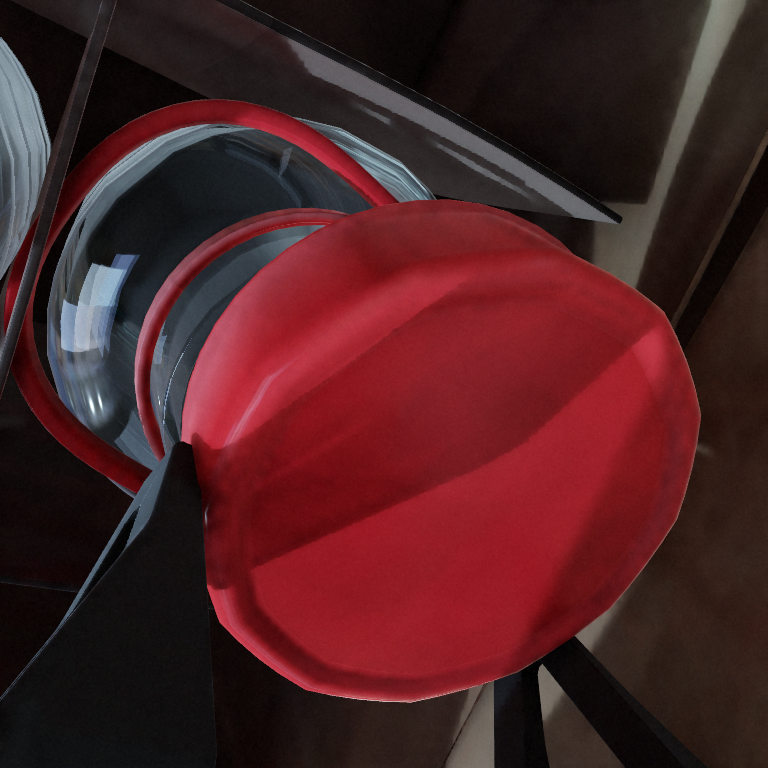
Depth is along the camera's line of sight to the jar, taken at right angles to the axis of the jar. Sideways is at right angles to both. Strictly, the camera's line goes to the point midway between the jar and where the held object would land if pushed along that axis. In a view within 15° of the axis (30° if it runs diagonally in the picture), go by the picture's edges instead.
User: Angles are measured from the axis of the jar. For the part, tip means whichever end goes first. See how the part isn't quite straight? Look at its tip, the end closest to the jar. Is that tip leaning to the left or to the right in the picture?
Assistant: Right
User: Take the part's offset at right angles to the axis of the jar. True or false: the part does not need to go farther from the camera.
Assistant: False
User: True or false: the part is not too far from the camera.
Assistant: True
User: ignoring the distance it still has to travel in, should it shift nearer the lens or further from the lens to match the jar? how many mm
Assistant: further from the lens, 2.3 mm
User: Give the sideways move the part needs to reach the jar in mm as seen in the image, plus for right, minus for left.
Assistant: -13.0 mm
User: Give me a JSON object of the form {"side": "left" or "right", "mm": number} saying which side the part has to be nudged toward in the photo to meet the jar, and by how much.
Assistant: {"side": "left", "mm": 13.0}
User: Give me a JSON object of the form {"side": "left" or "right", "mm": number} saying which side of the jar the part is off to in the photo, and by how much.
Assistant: {"side": "right", "mm": 13.0}
